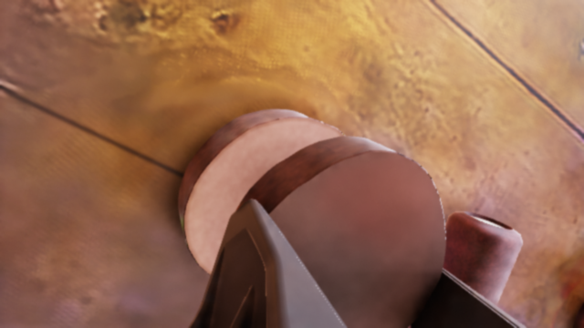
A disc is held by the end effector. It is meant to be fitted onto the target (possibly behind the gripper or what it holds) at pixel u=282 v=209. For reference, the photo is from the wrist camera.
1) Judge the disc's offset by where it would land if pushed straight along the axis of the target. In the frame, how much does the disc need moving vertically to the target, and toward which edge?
2.0 mm, toward the top edge

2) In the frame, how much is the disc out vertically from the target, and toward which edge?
2.0 mm, toward the bottom edge

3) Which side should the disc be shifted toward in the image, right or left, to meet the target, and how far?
Left, 6.7 mm

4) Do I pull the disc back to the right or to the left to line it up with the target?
left

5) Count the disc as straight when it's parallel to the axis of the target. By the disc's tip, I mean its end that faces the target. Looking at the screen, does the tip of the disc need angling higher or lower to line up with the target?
Lower

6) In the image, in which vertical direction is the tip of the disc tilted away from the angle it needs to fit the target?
Up

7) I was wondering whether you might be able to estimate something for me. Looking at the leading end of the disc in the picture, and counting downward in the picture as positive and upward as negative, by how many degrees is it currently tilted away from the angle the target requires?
-2.4°

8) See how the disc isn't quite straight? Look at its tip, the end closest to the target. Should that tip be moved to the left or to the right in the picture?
Left

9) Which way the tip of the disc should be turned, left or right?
It should be turned to the left.
